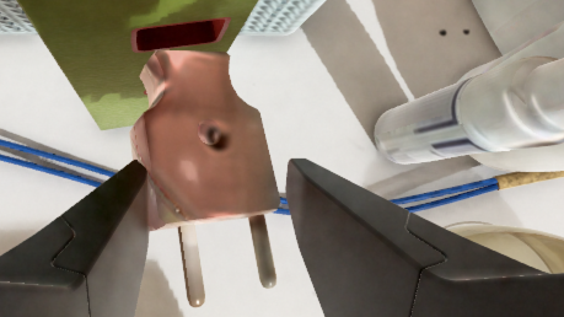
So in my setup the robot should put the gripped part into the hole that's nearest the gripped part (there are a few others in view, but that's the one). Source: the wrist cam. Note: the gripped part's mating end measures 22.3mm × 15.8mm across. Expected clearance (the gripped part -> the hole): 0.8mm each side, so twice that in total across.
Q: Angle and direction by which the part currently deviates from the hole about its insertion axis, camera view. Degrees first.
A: 16° clockwise
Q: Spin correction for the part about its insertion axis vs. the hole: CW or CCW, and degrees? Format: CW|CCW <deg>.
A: CCW 16
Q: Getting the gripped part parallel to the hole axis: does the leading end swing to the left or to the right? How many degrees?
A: 0°
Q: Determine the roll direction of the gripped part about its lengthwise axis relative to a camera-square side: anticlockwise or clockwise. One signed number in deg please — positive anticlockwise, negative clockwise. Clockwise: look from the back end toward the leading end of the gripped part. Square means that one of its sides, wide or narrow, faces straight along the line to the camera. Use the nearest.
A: -24
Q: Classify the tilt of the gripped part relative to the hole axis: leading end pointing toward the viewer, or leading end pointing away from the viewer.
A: away
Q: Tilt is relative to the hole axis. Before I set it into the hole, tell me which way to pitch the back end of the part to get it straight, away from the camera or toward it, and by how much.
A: Away from the camera by 10°
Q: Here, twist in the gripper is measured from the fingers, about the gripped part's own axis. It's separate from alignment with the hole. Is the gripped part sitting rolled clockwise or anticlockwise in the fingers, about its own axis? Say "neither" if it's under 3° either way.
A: clockwise
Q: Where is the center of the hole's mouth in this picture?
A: [179, 36]
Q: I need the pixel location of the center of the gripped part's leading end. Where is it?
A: [183, 61]
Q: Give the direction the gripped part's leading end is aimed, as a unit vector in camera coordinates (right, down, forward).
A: [-0.17, -0.92, 0.36]
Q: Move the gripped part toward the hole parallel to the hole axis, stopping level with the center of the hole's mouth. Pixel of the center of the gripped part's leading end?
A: [178, 35]
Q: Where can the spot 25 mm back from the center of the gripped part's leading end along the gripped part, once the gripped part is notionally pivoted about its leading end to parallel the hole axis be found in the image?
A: [199, 152]
